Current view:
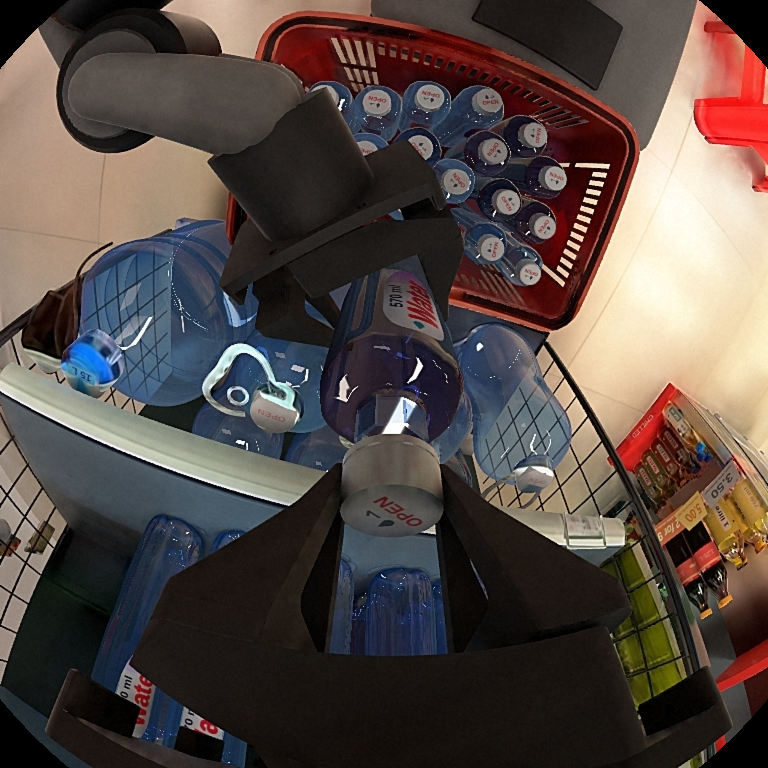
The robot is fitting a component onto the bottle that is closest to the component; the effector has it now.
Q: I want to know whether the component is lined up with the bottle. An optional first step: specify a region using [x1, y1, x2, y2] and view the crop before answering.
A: [320, 400, 460, 540]
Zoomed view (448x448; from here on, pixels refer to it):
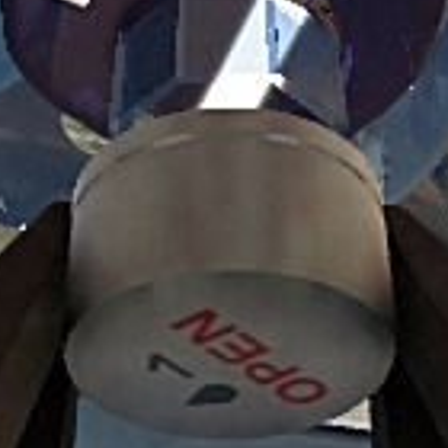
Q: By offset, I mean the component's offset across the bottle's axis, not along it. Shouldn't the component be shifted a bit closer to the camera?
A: Yes
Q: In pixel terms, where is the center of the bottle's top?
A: (228, 161)
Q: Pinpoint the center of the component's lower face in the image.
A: (227, 211)
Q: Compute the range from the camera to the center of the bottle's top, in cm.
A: 11.7 cm
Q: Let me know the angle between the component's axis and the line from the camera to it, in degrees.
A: 50 deg
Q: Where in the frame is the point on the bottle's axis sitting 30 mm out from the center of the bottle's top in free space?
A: (230, 403)
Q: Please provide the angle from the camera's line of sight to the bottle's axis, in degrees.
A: 46 deg
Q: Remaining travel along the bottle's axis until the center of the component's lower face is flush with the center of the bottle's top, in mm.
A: 5 mm
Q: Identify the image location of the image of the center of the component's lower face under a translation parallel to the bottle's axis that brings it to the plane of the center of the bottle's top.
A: (227, 174)
